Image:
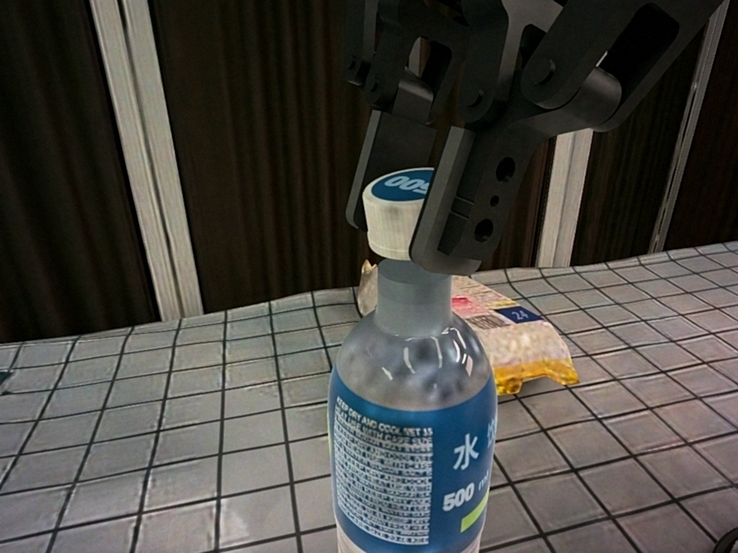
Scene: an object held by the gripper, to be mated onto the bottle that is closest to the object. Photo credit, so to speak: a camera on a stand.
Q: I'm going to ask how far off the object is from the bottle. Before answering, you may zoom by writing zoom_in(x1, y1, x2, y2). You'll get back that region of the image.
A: zoom_in(310, 170, 510, 370)
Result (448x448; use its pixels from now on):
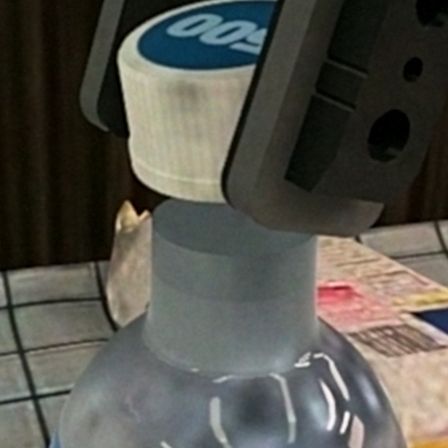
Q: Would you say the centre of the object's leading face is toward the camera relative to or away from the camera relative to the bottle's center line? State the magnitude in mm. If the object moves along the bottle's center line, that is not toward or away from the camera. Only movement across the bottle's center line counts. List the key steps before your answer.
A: Bottom at (242, 147), bottle at (234, 219)
Gap along the axis ≈ 13.3 mm
Pushed straight on, it lands at (239, 233)
Its miss has a component of 13.4 px toward the camera
Scale that way ≈ 2.83 px/mm
Offset = 13.4 / 2.83 = 4.7 mm
Answer: 4.7 mm toward
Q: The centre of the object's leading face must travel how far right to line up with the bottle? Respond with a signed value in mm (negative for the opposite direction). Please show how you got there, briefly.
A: Bottom at (242, 147), bottle at (234, 219)
Gap along the axis ≈ 13.3 mm
Pushed straight on, it lands at (239, 233)
Its miss has a component of 5.3 px right
Scale that way ≈ 6.81 px/mm
Offset = 5.3 / 6.81 = 0.8 mm
Answer: -0.8
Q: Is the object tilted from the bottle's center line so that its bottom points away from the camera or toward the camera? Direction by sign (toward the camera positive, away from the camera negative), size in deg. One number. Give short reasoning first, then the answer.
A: If it were straight, the object would be seen about 69° from end-on
It's seen about 63° from end-on
Its tail end leans 69 - 63 = 6° toward the camera, so its bottom points away from the camera
Answer: -6
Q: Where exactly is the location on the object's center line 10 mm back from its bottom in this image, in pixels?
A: (234, 81)
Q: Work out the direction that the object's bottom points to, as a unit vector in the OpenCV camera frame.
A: [0.15, 0.85, 0.51]
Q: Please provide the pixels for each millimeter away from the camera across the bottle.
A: 2.8
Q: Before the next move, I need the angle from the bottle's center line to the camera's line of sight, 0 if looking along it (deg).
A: 66
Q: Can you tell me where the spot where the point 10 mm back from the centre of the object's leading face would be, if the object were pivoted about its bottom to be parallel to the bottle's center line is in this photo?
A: (244, 78)
